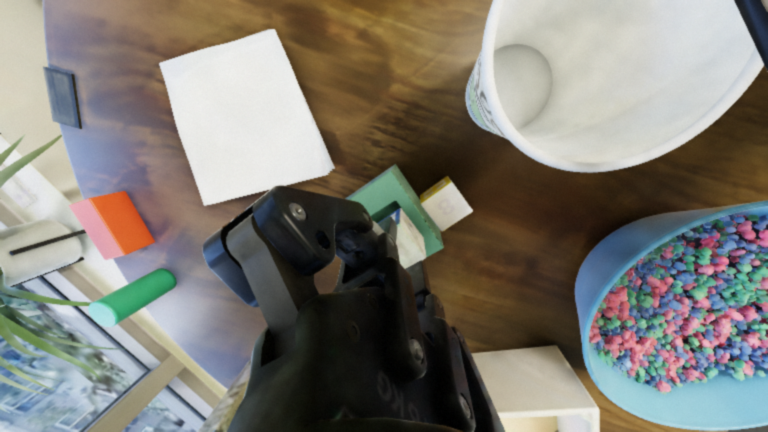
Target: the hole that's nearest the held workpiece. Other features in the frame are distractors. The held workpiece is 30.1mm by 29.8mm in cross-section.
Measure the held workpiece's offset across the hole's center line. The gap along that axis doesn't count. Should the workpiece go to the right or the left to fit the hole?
It should go to the left.
